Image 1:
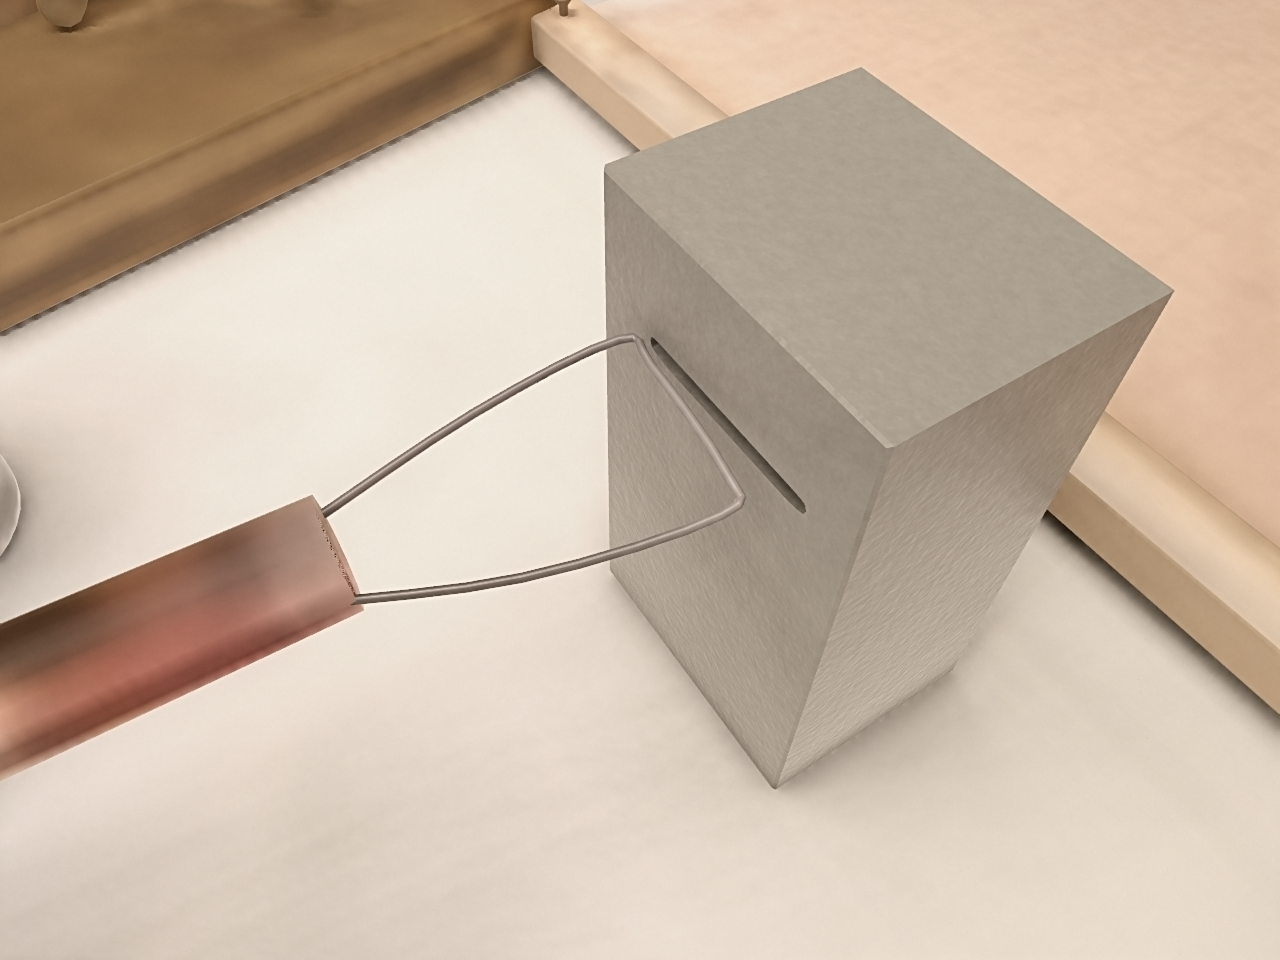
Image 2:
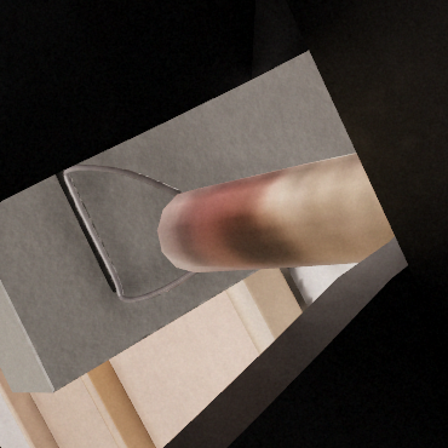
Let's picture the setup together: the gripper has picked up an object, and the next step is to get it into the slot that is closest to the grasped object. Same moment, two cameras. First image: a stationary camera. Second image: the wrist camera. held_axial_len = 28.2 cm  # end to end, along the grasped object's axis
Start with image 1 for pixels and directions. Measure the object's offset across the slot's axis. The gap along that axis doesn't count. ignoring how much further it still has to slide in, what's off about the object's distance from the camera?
it's too far

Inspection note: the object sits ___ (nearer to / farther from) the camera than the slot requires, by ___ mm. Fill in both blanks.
Farther from, 1 mm

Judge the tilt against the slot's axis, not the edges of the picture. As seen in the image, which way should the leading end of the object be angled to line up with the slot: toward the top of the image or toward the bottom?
top

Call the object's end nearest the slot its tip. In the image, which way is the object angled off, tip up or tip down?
Tip down

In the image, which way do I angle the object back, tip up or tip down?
Tip up

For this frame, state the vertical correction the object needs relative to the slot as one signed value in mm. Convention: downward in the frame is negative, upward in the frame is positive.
-4 mm

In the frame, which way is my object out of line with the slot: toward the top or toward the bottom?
top

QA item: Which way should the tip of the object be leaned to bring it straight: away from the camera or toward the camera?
The tip should be leaned 7.8° away from the camera.

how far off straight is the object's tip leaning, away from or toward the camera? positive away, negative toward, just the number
-7.8°
